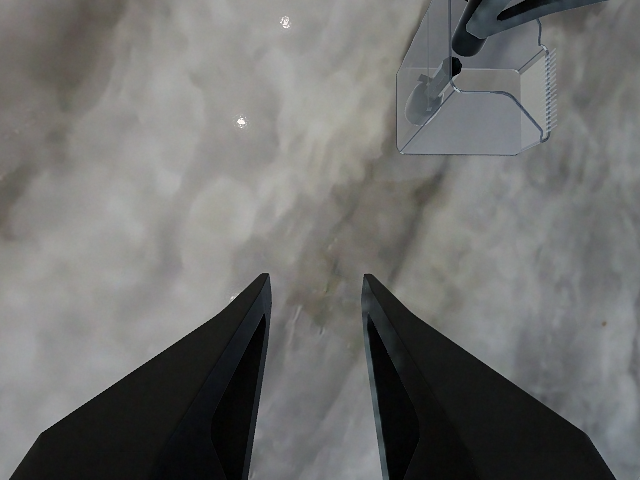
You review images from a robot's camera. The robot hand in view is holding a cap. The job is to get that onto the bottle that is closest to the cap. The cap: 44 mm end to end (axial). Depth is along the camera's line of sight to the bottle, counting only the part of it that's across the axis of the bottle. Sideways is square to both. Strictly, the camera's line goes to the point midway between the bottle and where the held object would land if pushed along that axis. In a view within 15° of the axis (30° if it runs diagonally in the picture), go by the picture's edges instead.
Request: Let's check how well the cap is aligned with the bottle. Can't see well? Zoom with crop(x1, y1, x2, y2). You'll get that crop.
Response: crop(410, 30, 510, 130)
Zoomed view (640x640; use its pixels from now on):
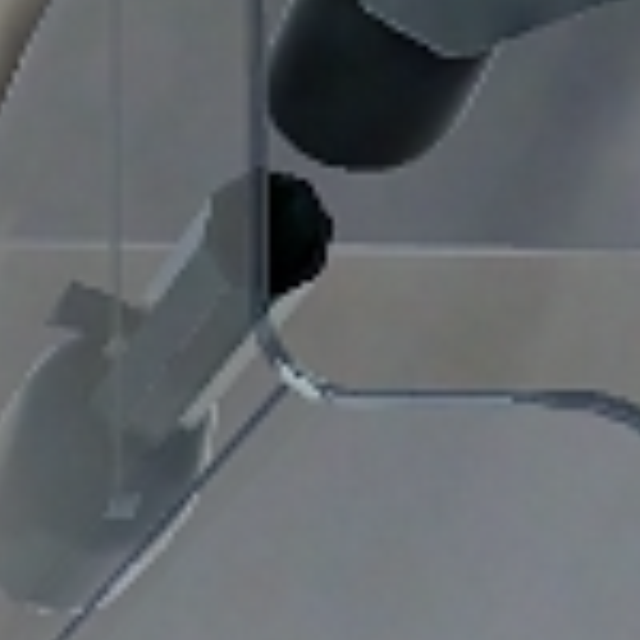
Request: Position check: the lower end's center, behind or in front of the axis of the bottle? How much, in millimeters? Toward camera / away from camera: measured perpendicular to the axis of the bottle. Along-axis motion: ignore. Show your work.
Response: Lower end at [363, 84], bottle at [268, 232]
Gap along the axis ≈ 32.2 mm
Pushed straight on, it lands at [230, 264]
Its miss has a component of 49.0 px toward the viewer
Scale that way ≈ 8.24 px/mm
Offset = 49.0 / 8.24 = 5.9 mm
Final answer: in front, 5.9 mm
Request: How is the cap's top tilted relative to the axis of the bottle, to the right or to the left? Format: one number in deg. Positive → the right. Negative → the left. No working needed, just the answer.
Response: -10
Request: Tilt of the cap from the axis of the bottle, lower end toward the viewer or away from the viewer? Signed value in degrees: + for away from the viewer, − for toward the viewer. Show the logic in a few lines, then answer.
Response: If it were straight, the cap would be seen about 40° from end-on
It's seen about 45° from end-on
Its top leans 45 - 40 = 5° away from the viewer, so its lower end points toward the viewer
Final answer: -5
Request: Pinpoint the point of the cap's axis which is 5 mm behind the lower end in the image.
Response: [383, 44]
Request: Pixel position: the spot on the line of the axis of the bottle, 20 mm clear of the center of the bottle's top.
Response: [350, 123]
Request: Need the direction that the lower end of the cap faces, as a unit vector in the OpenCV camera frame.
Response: [0.08, 0.18, 0.98]
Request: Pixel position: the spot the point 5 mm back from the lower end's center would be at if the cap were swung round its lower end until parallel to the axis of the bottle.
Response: [388, 51]
